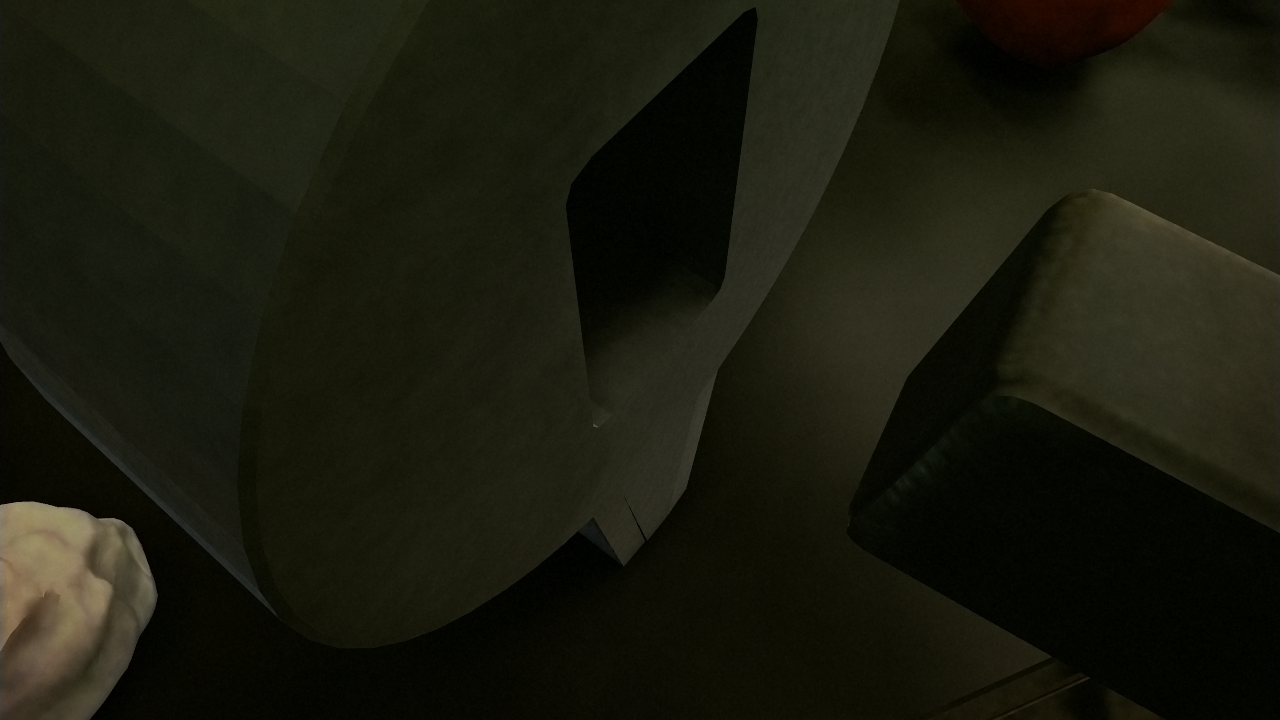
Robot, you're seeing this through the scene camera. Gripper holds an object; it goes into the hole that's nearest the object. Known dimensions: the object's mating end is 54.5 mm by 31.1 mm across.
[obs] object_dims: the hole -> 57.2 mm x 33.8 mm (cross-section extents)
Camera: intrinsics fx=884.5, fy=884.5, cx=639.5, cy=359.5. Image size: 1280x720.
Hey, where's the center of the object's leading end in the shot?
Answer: (929, 379)

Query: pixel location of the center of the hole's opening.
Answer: (664, 250)

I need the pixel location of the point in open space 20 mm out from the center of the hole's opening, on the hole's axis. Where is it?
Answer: (793, 329)

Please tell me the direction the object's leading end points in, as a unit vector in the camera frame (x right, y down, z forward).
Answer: [-0.87, -0.46, 0.16]

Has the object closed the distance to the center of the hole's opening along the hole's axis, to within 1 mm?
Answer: no

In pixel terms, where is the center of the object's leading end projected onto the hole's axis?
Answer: (910, 401)

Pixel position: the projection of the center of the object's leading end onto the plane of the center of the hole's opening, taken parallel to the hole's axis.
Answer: (700, 241)

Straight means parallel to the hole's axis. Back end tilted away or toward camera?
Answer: away

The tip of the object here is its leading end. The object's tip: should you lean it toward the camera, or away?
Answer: away

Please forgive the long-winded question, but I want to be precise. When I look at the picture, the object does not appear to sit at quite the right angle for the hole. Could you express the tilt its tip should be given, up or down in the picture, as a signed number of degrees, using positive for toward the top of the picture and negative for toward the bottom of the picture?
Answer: +5°

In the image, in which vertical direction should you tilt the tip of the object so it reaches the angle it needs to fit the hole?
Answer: Up

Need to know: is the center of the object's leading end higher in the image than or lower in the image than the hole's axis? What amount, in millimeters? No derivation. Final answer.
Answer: 3.6 mm higher

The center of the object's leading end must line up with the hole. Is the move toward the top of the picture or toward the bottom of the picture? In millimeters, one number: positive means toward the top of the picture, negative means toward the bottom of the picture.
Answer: -3.6

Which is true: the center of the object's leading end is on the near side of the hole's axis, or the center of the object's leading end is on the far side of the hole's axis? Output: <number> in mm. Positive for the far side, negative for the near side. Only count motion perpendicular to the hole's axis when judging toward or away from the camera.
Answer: 10.3

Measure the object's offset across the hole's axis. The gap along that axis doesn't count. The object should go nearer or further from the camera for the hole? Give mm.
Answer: Nearer, 10.3 mm.

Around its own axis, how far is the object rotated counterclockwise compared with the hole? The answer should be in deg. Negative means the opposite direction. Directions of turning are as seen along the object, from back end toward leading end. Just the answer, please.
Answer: -1

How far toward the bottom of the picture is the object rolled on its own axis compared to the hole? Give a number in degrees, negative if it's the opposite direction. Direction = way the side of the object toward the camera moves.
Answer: -1
